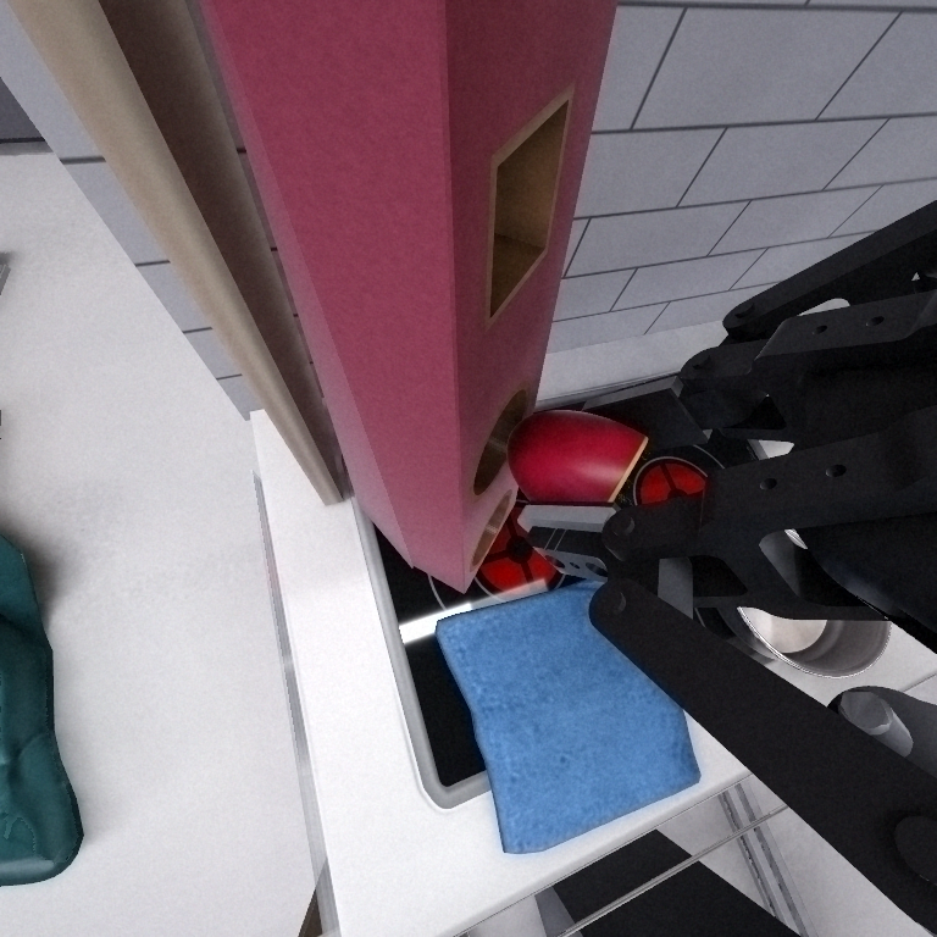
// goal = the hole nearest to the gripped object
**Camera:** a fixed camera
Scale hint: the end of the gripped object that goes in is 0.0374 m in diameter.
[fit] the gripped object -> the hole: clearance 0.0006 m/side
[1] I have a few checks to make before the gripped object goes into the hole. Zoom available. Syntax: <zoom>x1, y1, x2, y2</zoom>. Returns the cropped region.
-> <zoom>440, 260, 670, 490</zoom>
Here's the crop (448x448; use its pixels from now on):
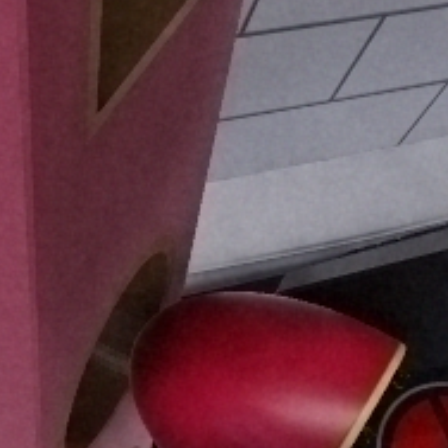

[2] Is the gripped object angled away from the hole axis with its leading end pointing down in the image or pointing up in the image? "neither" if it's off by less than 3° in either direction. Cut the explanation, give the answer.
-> Up
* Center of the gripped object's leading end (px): (139, 336)
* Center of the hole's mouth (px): (118, 357)
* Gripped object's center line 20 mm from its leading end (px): (238, 390)

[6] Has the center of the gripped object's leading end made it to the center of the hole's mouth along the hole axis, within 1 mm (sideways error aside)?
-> Yes
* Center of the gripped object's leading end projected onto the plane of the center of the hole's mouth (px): (136, 334)
